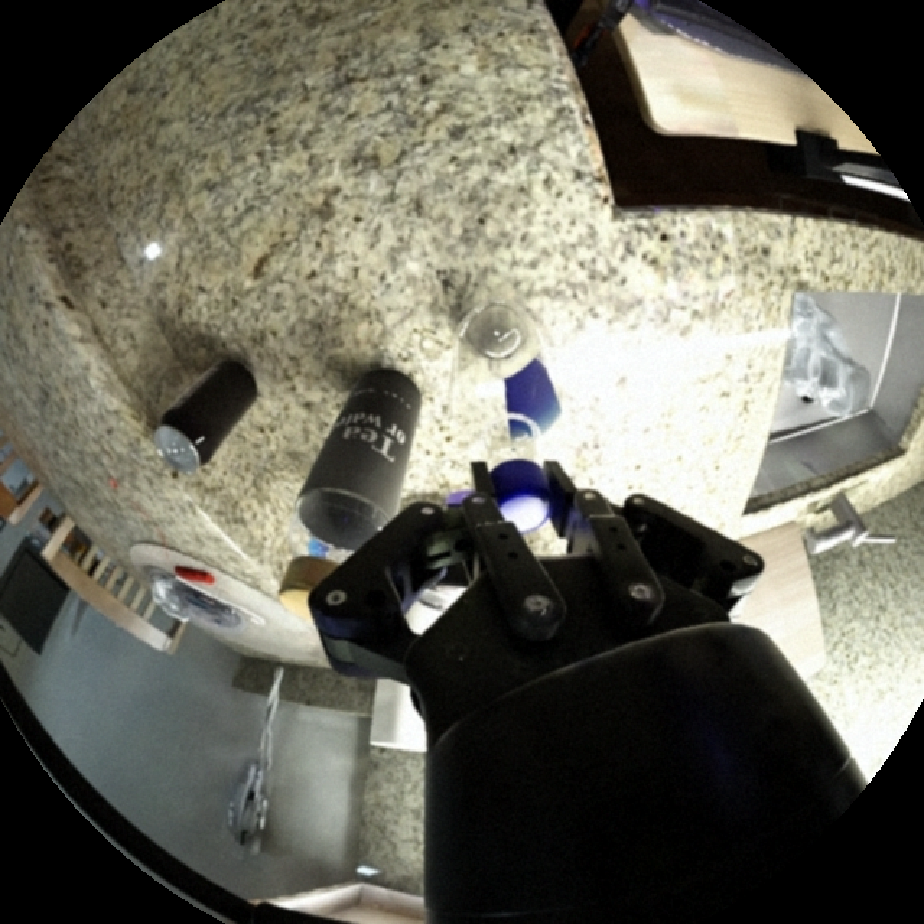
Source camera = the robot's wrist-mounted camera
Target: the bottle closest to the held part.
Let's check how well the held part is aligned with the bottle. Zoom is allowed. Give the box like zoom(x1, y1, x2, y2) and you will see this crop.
zoom(430, 400, 580, 550)
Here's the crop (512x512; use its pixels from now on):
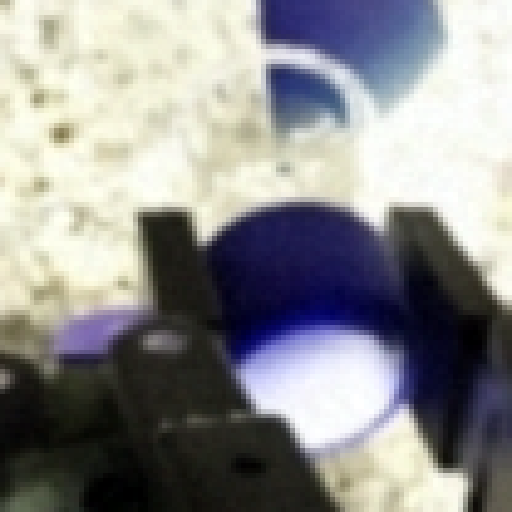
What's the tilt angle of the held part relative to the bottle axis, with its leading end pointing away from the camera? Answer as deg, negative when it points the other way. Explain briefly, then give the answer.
Leading end at x=290, y=287
10 mm back along its center line: x=301, y=336
If it were straight, that would be at x=295, y=341
The difference has a component of 3.8 px closer to the camera
At about 5.1 px/mm, that's 3.8 / 5.1 = 0.7 mm
Its rear end leans asin(0.7 / 10) = 4° that way, so its leading end points farther from the camera
Answer: +4
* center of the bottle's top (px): x=282, y=224
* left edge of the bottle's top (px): x=194, y=232
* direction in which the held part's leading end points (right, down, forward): [-0.04, -0.59, 0.80]
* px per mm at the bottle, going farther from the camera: 5.2
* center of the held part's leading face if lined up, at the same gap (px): x=288, y=276
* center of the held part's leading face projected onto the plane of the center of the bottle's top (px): x=284, y=235
